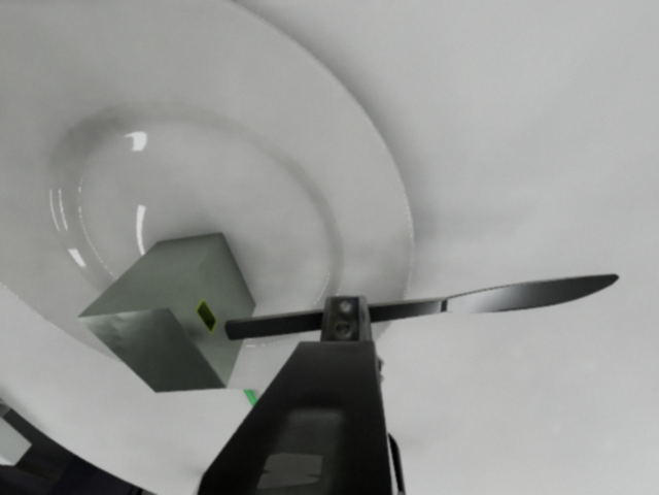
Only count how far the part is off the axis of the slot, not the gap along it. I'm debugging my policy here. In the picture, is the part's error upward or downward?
Downward
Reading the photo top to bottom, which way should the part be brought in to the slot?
Toward the top
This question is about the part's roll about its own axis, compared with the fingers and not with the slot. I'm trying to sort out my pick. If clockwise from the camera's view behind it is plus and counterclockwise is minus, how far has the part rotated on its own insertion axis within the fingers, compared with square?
9°
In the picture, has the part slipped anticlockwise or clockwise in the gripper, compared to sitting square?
clockwise
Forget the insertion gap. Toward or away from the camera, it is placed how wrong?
Too far away from the camera
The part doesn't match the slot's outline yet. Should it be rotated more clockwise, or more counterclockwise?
It should be rotated more counterclockwise.
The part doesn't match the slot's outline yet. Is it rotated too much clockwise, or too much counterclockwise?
It's rotated too much clockwise.
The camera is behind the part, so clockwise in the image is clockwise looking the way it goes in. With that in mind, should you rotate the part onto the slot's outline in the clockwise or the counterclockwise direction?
Rotate it in the counterclockwise direction.
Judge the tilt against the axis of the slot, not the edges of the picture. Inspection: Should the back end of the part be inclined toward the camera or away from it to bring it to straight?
The back end should be inclined 7° toward the camera.
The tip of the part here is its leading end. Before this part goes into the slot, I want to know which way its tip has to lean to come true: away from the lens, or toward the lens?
Away from the lens
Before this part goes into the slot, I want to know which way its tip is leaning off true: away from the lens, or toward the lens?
Toward the lens
